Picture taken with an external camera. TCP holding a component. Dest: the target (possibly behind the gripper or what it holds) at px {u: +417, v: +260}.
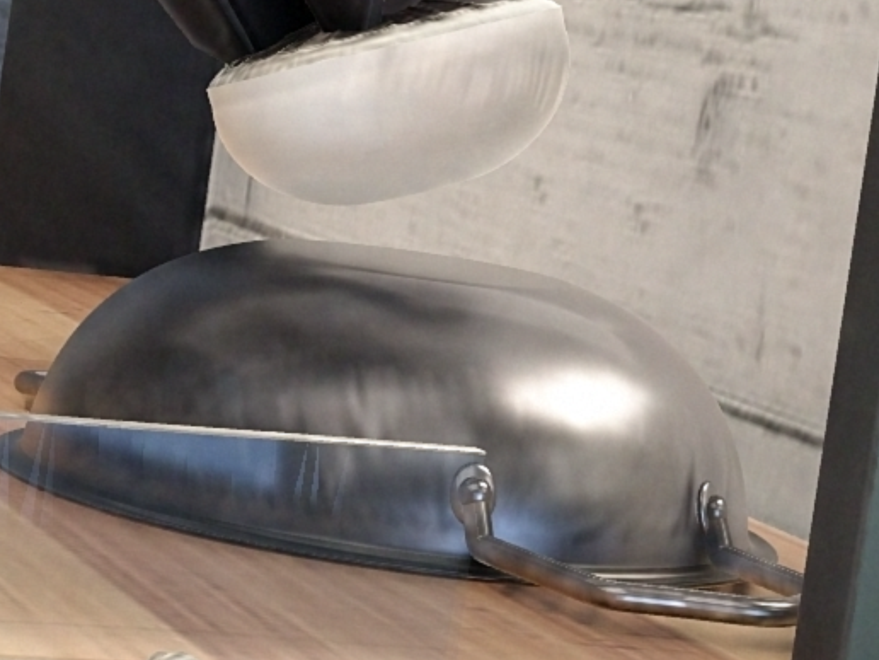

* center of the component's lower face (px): [414, 192]
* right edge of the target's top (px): [593, 285]
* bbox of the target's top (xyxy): [242, 232, 592, 289]
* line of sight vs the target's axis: 85°
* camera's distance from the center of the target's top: 39.8 cm
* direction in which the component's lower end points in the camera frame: [0.21, 0.98, 0.05]
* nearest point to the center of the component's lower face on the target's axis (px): [426, 194]
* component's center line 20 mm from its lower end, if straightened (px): [437, 32]
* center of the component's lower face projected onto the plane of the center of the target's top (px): [405, 258]
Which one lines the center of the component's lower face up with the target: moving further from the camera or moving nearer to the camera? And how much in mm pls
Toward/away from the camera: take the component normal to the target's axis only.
Can't tell exactly from this view: probably between 4 mm nearer and 8 mm further. A closer look or another angle would help.
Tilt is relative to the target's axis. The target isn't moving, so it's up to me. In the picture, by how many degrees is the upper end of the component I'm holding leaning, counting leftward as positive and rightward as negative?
20°
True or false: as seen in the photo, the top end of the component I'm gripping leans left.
True
